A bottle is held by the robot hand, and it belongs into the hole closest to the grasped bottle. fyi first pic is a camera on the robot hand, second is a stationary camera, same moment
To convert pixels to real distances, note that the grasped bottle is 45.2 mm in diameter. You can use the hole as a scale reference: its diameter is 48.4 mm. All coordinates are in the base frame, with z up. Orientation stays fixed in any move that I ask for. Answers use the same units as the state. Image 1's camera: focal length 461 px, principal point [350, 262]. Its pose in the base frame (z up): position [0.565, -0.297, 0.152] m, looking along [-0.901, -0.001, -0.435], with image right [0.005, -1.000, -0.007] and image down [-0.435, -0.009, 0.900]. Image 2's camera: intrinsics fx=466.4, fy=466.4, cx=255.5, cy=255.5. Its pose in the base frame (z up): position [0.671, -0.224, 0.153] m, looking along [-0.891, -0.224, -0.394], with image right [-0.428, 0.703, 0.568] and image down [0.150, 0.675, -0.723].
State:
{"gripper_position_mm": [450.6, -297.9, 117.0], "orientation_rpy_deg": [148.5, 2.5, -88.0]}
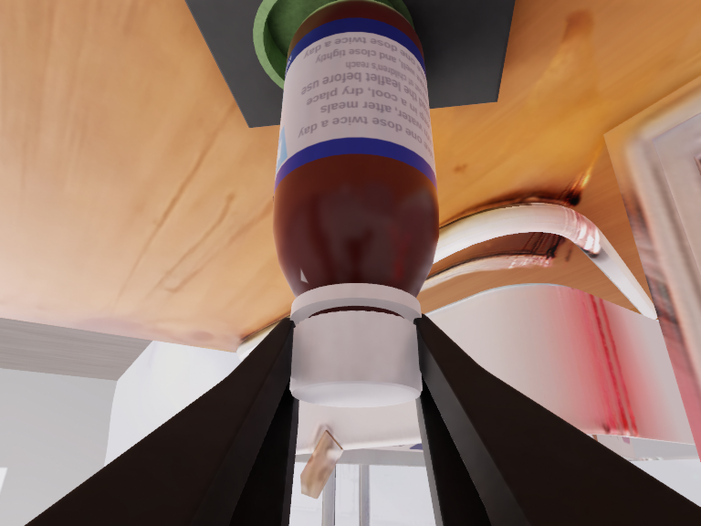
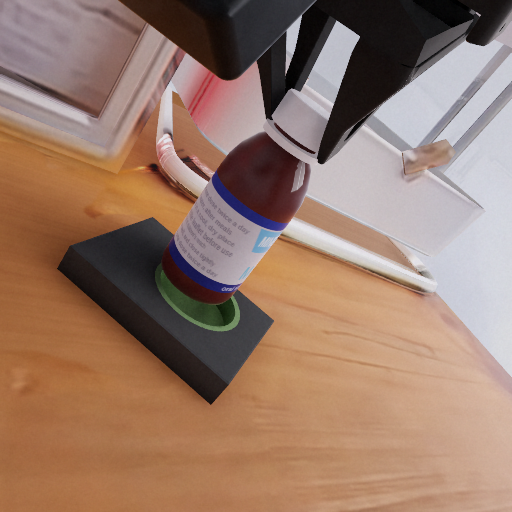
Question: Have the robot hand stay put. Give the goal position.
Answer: [450.6, -297.9, 117.0]
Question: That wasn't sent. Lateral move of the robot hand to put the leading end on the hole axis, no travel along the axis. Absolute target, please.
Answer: [449.8, -290.7, 117.0]
